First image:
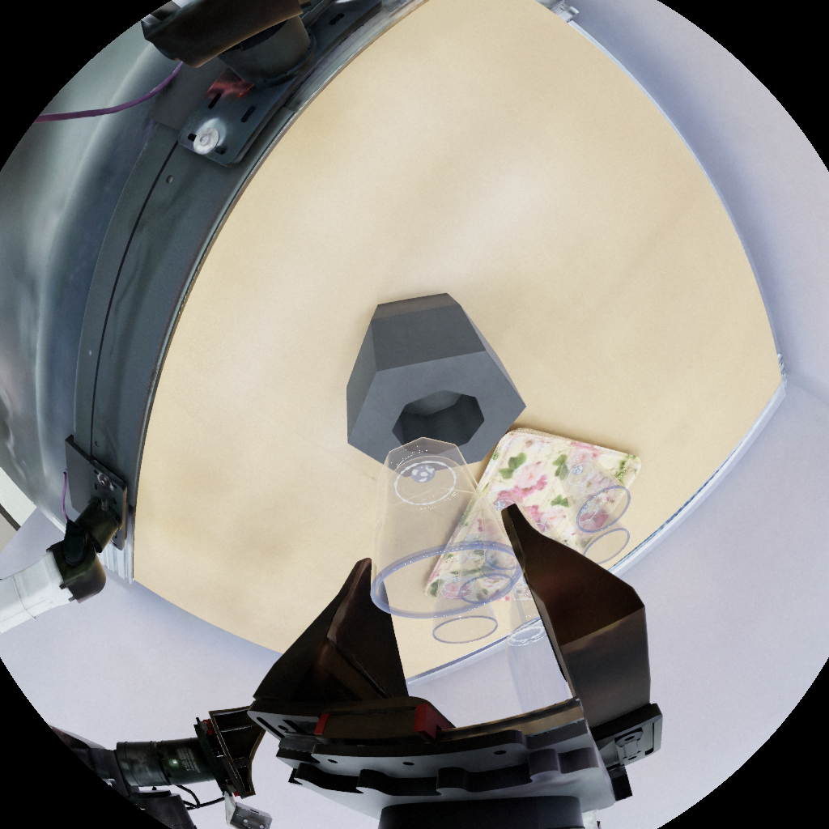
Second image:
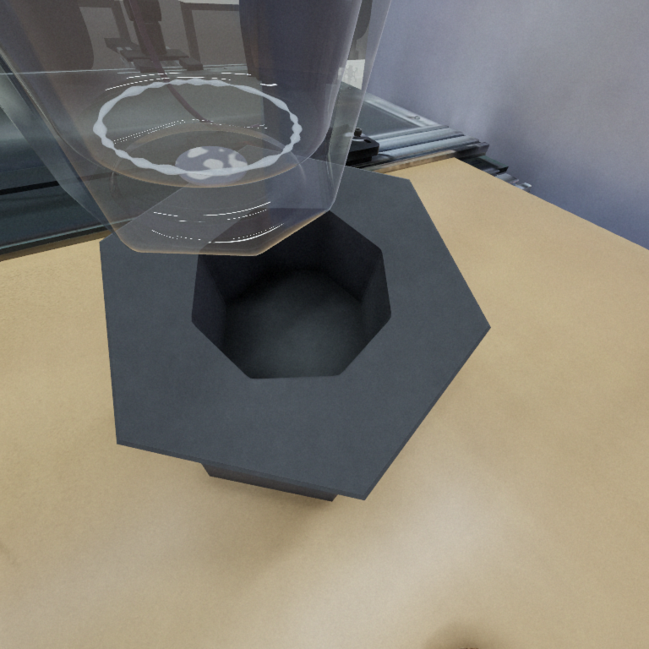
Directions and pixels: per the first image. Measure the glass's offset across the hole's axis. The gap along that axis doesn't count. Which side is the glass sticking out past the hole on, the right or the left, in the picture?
left
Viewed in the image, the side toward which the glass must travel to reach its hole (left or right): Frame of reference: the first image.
Right
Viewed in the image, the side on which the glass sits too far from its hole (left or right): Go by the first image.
Left
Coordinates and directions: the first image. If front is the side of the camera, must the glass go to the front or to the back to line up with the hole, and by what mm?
To the back, 3 mm.
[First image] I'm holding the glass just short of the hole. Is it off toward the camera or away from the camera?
It's off toward the camera.
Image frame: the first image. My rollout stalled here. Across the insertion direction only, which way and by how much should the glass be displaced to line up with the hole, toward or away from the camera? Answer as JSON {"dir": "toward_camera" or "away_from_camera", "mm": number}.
{"dir": "away_from_camera", "mm": 3}
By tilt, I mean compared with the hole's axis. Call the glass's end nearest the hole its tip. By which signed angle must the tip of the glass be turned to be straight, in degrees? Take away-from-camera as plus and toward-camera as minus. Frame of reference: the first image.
-12.2°
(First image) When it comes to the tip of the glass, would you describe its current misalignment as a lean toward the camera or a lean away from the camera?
Away
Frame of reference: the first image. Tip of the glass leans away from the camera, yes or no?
Yes
